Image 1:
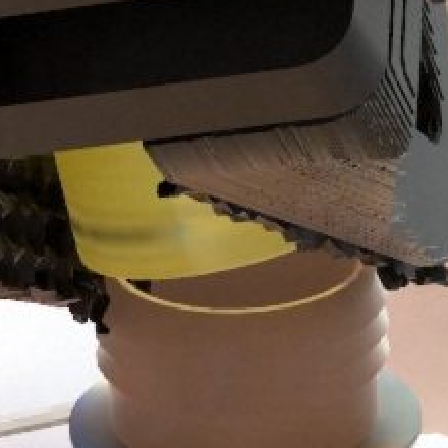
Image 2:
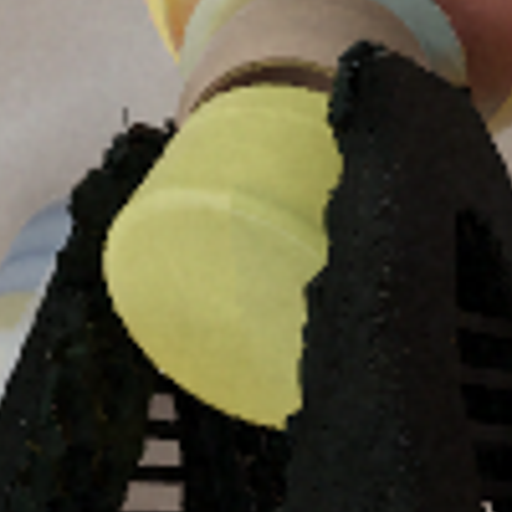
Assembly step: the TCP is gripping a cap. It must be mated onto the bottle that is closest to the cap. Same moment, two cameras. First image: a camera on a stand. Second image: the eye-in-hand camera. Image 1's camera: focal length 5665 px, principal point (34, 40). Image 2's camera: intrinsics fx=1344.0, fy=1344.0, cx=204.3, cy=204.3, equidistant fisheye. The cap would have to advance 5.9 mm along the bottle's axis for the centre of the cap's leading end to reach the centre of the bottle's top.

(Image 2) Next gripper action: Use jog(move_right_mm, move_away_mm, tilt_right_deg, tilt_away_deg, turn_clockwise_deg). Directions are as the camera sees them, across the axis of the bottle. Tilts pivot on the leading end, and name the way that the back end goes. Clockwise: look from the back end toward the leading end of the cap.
jog(-3.3, -1.2, 11, -9, 0)
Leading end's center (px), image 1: (242, 215)
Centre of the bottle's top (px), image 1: (239, 260)
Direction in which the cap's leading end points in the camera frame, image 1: [0.26, 0.93, 0.25]
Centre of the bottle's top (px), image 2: (294, 159)
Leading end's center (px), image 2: (311, 211)
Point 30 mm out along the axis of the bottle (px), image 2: (227, 351)
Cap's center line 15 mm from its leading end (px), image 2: (248, 311)
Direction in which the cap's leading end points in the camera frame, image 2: [0.44, -0.61, 0.66]
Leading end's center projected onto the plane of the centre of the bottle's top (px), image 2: (322, 178)
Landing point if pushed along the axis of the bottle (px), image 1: (244, 275)
